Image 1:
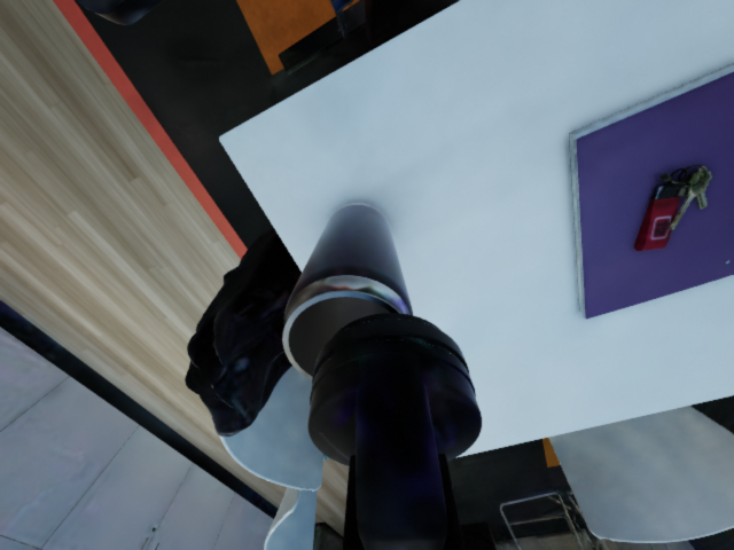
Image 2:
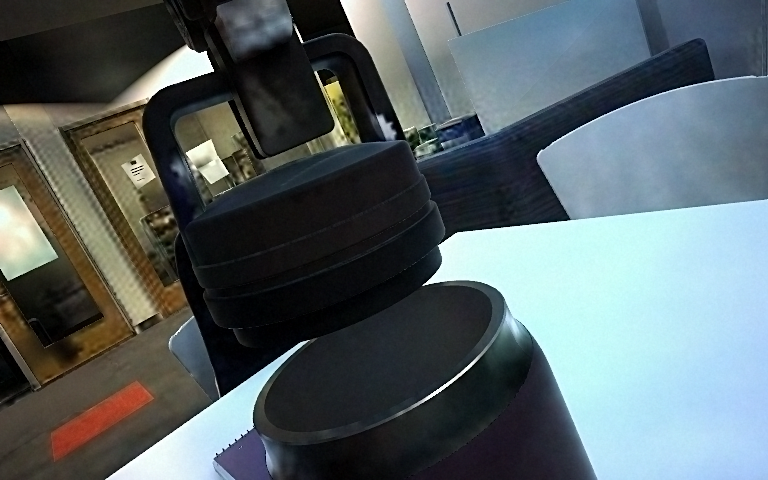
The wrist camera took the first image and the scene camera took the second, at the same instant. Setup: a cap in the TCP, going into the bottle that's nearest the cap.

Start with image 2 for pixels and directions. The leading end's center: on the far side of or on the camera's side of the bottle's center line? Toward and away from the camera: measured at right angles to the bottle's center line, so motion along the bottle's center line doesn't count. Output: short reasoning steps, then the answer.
Image 2: leading end at x=339, y=291, bottle at x=376, y=347
Image 1: leading end at x=388, y=361, bottle at x=347, y=346
Let g be the gap along the axis, d the offset away from image 2's camera, and s the offset to the right in image 2
s ≈ -2.3 mm
In image 2 it looks 21.2 mm out along the axis: 0.92 g + 0.38 d = 21.2
In image 1 it looks 23.1 mm across the axis (right is positive): 1.0 d + 0.08 s = 23.1
Solving: g = 13.4 mm, d = 23.3 mm
Answer: Far side
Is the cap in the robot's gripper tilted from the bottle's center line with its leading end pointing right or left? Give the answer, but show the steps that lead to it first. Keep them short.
Leading end at x=339, y=291
30 mm back along its center line: x=305, y=205
If it were straight, that would be at x=298, y=208
The difference has a component of 7.5 px right
At about 3.24 px/mm, that's 7.5 / 3.24 = 2.3 mm
Its tail end leans asin(2.3 / 30) = 4° that way, so its leading end points left
Answer: Left
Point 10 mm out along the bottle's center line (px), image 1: x=346, y=358
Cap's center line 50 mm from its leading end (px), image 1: x=396, y=468
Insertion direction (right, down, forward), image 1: [0.00, -0.46, 0.89]
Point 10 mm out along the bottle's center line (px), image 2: x=361, y=317
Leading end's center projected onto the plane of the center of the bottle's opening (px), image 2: x=357, y=326
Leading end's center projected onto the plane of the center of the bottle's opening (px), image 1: x=386, y=344
